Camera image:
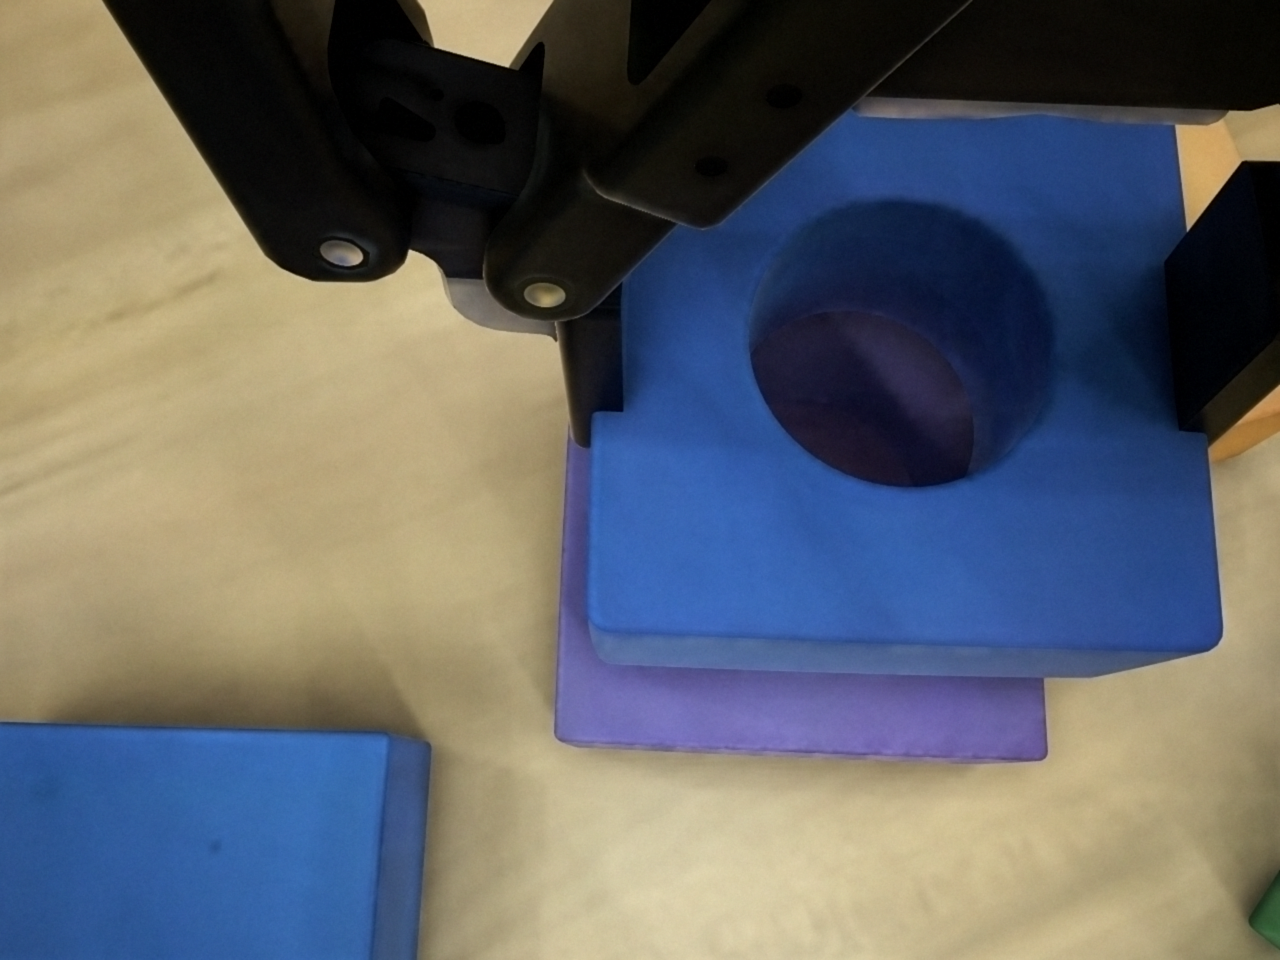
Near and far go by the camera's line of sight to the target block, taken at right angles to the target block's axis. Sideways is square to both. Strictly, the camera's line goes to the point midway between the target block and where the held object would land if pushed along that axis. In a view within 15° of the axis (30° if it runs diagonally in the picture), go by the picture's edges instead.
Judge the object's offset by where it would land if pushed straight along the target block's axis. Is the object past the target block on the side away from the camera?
Yes

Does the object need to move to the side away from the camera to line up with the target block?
No
